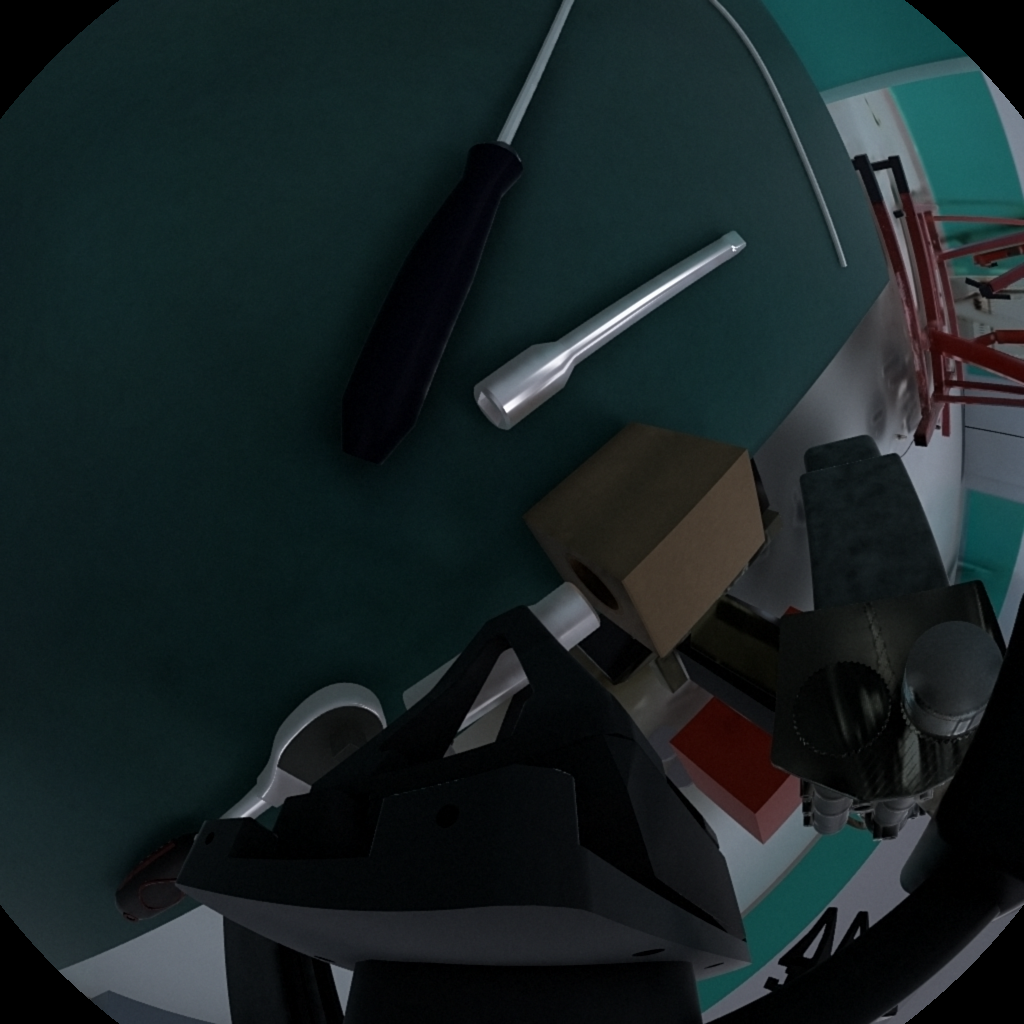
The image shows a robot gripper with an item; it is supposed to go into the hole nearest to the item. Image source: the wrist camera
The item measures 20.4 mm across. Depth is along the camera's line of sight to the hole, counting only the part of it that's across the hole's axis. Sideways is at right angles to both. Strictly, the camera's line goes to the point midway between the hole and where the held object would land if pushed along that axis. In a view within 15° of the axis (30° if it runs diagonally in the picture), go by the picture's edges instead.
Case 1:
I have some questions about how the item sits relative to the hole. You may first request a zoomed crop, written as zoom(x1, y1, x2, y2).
zoom(480, 530, 690, 740)
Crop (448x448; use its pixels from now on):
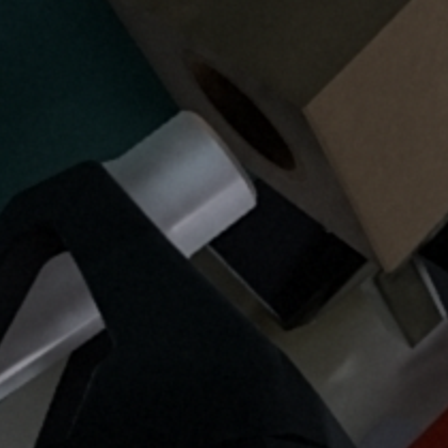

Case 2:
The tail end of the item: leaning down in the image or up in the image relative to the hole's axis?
Up

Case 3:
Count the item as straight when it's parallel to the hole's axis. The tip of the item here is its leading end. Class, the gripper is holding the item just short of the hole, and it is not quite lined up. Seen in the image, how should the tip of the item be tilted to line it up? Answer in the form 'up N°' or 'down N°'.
up 6°

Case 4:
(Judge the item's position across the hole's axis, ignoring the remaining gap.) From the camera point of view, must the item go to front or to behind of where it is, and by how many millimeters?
To front, 6.7 mm

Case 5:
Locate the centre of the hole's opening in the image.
(242,116)

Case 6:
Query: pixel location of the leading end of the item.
(223,154)

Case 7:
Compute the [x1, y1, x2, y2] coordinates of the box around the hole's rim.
[190, 60, 296, 171]

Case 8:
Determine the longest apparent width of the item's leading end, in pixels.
119 px

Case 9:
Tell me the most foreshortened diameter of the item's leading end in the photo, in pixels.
17 px

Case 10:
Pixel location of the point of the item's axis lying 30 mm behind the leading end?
(61,274)

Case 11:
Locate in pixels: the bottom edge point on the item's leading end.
(259,201)

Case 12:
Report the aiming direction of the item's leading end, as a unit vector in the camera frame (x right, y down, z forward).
[0.81, -0.57, 0.13]

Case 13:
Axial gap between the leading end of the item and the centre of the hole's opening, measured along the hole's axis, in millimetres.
4.7 mm

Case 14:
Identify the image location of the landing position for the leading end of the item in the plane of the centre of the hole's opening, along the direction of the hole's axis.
(245,133)
